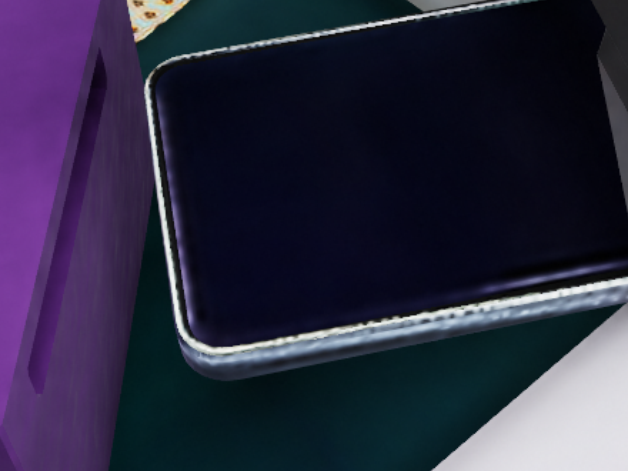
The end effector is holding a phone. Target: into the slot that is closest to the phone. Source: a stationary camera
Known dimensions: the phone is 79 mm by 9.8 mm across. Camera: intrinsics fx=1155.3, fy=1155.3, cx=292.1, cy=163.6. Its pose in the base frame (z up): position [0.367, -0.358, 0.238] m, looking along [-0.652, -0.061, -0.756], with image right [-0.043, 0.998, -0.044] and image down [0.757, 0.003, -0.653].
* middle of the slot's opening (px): (73, 206)
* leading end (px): (160, 211)
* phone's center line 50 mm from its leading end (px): (405, 164)
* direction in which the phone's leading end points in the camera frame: [-0.98, 0.18, -0.06]
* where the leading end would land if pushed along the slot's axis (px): (80, 210)
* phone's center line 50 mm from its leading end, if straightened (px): (413, 212)
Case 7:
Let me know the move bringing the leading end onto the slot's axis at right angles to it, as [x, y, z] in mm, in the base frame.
[3.1, 0.0, 5.1]
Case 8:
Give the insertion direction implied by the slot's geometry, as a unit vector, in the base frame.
[0.00, -1.00, 0.00]
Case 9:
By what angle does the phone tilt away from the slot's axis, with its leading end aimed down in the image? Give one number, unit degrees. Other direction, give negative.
11
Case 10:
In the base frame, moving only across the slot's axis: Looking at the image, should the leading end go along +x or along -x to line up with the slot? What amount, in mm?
+x, 3.1 mm
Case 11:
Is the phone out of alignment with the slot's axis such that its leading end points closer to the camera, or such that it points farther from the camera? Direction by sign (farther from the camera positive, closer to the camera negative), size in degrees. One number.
-7
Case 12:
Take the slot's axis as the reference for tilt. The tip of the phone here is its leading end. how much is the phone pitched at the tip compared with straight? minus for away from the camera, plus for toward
+7°
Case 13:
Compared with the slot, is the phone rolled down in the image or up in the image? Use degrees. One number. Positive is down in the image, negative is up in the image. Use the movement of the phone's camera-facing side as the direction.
0
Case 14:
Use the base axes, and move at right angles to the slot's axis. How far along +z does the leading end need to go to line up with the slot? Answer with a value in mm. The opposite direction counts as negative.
5.1
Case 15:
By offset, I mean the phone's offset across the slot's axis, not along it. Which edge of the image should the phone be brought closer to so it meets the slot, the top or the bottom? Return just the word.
top
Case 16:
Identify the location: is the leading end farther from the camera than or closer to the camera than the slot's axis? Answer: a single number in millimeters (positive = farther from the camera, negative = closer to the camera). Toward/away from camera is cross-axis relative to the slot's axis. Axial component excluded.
5.9
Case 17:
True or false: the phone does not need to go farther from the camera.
True
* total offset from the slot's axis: 6.0 mm
